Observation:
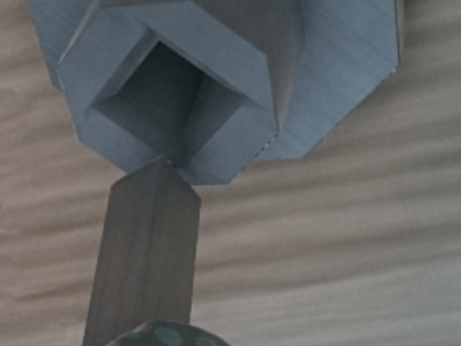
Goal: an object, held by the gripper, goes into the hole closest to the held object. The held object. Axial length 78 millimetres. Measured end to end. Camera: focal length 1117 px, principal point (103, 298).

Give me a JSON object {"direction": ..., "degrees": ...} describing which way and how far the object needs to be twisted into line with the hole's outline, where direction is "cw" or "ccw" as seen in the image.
{"direction": "ccw", "degrees": 19}

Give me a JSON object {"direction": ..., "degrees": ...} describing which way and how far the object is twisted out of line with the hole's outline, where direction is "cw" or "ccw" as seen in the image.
{"direction": "cw", "degrees": 19}

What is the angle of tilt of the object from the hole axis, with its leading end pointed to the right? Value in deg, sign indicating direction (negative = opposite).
-8

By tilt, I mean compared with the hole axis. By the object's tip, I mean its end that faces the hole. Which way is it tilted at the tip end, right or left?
left

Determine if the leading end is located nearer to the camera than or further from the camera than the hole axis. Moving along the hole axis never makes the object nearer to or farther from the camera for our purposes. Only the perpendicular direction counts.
further

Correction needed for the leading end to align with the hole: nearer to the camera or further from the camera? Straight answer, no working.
nearer
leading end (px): (157, 182)
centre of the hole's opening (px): (166, 101)
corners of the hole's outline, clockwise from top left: (151, 33), (242, 97), (180, 163), (94, 104)
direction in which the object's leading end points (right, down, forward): [0.12, -0.71, 0.69]
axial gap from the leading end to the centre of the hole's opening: 3.3 mm
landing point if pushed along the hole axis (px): (163, 165)
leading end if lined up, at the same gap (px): (159, 117)
